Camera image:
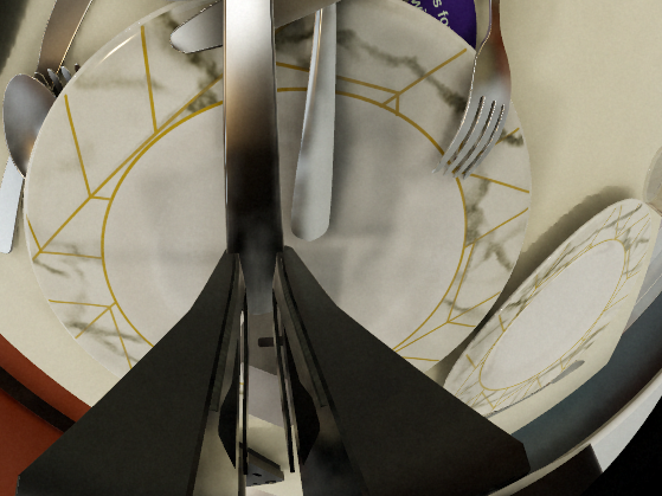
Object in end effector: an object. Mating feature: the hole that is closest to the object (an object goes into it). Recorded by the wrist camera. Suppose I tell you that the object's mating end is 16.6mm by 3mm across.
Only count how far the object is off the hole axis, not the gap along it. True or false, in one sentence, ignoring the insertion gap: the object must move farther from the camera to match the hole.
True, it must move farther from the camera.
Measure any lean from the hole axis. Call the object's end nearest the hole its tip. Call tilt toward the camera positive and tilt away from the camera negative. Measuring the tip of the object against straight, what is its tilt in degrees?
-3°
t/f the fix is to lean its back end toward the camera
false
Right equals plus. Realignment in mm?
8.0 mm
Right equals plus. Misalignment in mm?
-8.0 mm
